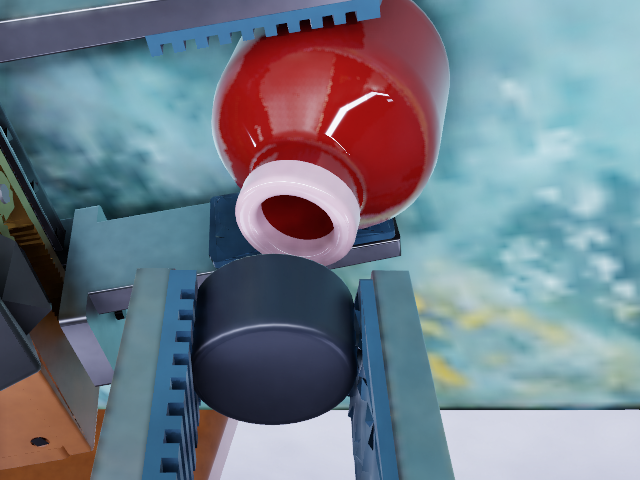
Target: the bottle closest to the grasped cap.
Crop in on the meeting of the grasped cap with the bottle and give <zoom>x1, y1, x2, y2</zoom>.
<zoom>120, 100, 410, 390</zoom>
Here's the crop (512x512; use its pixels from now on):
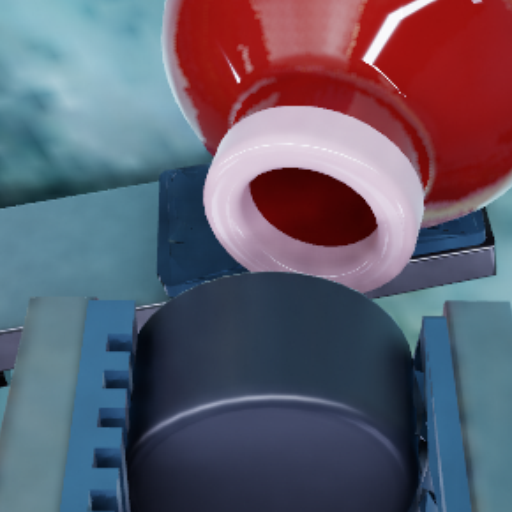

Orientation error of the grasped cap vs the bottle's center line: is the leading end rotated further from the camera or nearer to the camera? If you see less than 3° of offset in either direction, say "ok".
Further

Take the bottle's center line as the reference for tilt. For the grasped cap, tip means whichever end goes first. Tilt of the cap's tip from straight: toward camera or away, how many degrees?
Away, 7°

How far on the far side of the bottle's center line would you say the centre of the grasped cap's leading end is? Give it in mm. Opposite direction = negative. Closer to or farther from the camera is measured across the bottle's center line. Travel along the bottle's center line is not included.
1.5

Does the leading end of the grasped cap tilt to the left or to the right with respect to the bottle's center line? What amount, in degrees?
Left, 13°

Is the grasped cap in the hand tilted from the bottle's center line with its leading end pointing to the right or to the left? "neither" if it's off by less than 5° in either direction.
Left

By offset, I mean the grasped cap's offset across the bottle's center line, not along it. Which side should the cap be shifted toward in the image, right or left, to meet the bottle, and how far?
Left, 1.2 mm

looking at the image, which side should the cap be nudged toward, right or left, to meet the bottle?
left
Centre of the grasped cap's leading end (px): [271, 371]
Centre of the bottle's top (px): [305, 226]
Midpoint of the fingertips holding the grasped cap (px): [270, 392]
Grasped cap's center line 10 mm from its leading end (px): [271, 457]
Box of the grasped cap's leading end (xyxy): [128, 269, 411, 460]
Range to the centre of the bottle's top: 13.4 cm
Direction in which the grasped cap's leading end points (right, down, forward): [-0.04, -0.68, 0.73]
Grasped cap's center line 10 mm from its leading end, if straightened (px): [243, 460]
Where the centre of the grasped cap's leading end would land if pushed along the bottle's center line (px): [313, 239]
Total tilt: 15°
